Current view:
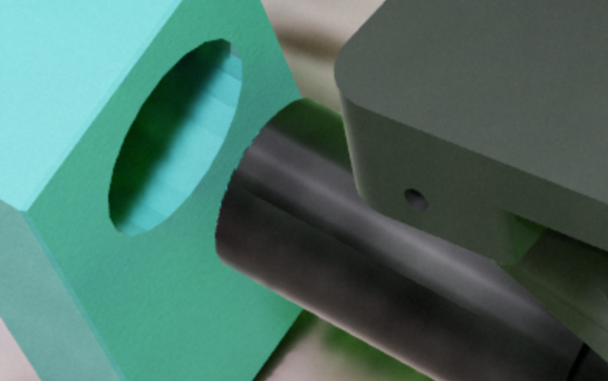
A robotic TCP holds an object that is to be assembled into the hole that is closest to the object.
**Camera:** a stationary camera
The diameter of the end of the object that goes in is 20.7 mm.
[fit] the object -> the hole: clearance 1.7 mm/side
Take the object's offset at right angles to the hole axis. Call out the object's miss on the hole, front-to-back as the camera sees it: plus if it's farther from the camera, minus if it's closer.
+7.0 mm
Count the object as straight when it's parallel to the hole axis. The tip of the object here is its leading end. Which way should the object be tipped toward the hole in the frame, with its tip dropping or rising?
rising
